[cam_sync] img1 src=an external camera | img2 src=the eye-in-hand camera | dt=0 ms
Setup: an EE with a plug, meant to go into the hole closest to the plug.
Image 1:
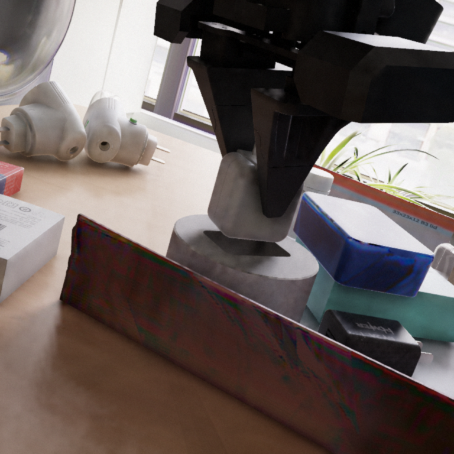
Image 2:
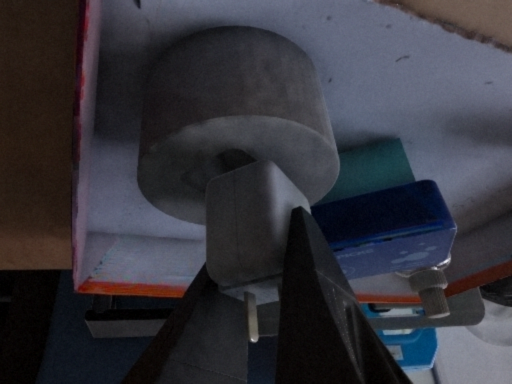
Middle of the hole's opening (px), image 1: (247, 243)
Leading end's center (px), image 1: (244, 232)
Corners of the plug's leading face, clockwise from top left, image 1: (207, 219), (262, 226), (282, 244), (224, 238)
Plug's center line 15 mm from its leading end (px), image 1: (252, 207)
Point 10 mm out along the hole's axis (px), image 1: (252, 226)
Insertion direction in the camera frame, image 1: [-0.27, 0.91, 0.31]
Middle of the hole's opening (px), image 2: (240, 184)
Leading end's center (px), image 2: (259, 186)
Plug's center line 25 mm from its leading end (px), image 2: (265, 243)
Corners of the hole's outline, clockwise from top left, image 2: (174, 178), (235, 144), (299, 190), (244, 214)
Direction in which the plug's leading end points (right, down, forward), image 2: [-0.08, -0.85, 0.51]
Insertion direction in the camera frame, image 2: [-0.09, -0.86, 0.51]
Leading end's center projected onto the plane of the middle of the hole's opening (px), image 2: (258, 179)
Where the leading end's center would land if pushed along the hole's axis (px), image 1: (242, 237)
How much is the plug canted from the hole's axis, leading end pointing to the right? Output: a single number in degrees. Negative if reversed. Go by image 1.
0
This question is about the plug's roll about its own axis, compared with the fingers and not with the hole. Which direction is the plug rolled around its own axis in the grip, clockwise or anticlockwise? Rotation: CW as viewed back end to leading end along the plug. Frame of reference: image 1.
Clockwise
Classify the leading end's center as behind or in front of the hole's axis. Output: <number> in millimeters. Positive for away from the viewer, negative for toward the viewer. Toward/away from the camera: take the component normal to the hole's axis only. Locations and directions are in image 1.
+7.5
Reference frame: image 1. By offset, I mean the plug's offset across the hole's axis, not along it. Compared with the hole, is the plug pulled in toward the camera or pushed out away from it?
Pushed out
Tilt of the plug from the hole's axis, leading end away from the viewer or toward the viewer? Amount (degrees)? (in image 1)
Away, 1°
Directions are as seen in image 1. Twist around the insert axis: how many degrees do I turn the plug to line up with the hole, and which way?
8°, counterclockwise
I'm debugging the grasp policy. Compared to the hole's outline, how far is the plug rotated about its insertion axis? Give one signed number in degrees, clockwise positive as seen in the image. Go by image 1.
8°
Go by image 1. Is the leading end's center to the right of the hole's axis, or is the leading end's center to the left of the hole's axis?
Left
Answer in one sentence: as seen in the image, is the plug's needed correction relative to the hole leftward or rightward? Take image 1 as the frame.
Its needed correction is rightward.
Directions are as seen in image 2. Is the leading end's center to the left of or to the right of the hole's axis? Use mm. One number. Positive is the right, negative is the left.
+7.7
